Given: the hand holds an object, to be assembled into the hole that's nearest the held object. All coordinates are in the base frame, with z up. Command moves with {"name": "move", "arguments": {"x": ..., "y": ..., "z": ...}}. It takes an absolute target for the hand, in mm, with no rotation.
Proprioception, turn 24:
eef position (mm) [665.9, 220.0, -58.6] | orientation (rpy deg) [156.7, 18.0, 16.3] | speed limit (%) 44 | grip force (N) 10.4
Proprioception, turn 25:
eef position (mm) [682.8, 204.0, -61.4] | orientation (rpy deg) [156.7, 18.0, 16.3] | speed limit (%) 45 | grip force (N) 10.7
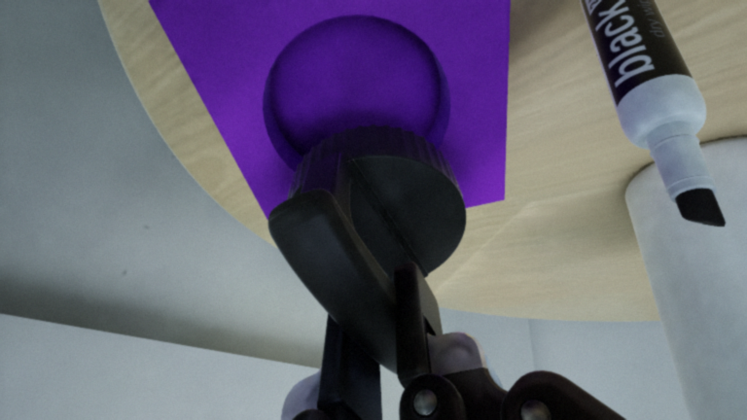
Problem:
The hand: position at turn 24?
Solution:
[665.9, 220.0, -58.6]

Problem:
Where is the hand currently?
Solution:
[682.8, 204.0, -61.4]
